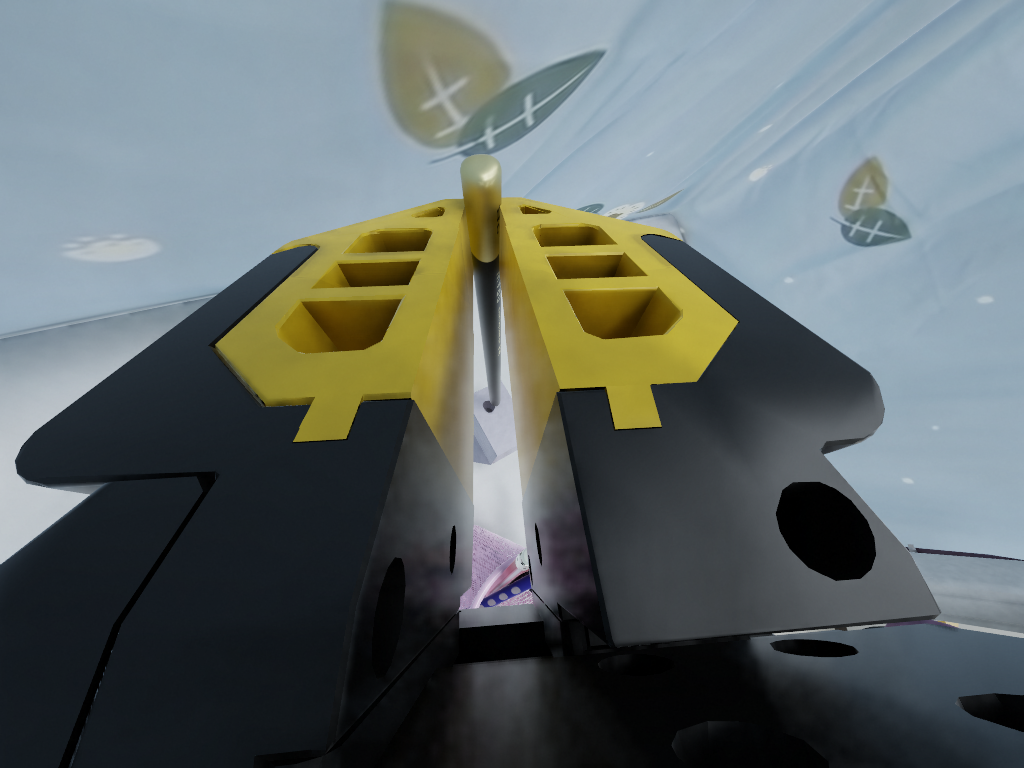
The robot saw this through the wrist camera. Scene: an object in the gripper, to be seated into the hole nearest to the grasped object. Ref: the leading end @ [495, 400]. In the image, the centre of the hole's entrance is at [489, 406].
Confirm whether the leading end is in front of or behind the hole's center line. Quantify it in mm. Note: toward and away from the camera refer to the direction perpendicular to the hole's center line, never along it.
4.3 mm in front

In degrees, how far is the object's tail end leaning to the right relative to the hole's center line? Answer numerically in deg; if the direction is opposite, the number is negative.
-6

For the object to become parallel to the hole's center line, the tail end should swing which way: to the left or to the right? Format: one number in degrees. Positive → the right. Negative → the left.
6

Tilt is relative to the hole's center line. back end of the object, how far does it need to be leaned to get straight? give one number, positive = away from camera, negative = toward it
+9°

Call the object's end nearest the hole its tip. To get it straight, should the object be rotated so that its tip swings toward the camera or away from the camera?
Toward the camera

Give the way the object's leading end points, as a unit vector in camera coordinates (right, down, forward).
[-0.03, 0.28, 0.96]

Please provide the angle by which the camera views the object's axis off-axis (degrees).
13

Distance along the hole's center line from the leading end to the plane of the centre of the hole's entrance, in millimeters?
25.3 mm

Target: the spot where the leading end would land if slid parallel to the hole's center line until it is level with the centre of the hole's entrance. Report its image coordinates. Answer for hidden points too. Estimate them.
[490, 412]

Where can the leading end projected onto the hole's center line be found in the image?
[493, 393]

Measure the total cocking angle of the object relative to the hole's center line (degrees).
11
